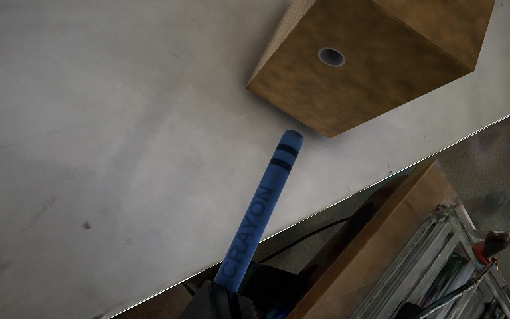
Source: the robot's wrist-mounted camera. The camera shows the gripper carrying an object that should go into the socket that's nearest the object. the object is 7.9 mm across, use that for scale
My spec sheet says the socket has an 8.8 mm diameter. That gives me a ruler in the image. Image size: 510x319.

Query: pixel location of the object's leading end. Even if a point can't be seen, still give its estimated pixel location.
(294, 134)

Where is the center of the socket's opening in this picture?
(331, 57)

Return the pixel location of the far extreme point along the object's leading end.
(293, 138)

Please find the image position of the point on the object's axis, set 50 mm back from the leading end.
(233, 268)

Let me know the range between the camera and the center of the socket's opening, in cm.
14.7 cm

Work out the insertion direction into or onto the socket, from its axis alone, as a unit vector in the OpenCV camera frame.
[0.41, -0.86, 0.30]

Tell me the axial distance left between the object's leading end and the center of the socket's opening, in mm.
31 mm

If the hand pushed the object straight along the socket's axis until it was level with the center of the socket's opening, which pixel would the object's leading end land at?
(326, 64)

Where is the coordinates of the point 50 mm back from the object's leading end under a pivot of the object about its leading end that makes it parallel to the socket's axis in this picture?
(234, 268)

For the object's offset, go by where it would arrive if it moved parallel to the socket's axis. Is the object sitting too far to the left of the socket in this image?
Yes

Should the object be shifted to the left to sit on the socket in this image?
No

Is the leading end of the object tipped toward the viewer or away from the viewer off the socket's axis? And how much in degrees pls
0°

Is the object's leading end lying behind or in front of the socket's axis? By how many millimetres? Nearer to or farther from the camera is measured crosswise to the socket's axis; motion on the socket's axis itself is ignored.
behind, 5 mm

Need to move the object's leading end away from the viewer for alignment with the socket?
no

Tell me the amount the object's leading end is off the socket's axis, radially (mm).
5 mm
